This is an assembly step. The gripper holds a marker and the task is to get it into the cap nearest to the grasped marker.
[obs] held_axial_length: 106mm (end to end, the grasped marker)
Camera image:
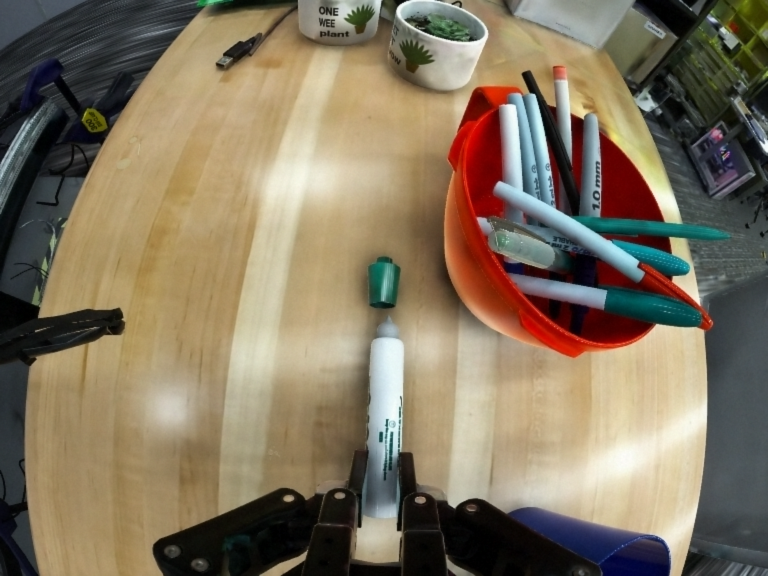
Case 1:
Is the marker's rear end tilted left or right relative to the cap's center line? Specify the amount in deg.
0 degrees
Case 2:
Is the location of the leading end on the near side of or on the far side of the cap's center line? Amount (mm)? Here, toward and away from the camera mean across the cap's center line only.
Unclear from this view: probably between 6 mm to the near side and 4 mm to the far side. I'd look again from closer, or from another side.
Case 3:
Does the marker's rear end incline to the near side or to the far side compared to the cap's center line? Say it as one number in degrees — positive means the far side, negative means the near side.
-9
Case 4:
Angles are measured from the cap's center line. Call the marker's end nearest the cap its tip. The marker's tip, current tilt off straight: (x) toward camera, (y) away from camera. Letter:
y
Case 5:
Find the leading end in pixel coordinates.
(388, 315)
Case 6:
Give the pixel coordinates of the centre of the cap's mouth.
(382, 305)
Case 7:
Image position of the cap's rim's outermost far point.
(382, 308)
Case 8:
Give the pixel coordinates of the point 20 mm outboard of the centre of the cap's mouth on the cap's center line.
(381, 341)
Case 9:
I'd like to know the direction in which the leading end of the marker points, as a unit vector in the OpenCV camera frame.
[0.04, -0.90, 0.44]
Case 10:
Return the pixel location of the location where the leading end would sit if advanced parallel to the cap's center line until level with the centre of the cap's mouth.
(388, 305)
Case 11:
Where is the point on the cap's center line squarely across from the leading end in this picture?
(382, 315)
